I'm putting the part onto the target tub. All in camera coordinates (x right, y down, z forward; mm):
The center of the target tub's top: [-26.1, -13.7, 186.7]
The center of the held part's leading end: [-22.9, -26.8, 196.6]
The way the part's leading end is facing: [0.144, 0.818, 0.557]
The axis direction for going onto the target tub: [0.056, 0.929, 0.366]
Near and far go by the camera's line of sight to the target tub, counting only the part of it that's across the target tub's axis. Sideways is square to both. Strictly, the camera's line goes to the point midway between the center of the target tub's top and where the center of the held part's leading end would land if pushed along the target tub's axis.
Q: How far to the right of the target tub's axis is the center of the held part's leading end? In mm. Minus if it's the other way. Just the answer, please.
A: +5.7
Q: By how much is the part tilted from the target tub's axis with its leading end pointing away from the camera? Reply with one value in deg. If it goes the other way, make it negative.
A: +12
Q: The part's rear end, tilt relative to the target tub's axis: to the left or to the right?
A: Left
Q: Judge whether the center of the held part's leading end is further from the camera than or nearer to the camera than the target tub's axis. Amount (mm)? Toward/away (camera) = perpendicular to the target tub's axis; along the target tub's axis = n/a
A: Further, 13.3 mm
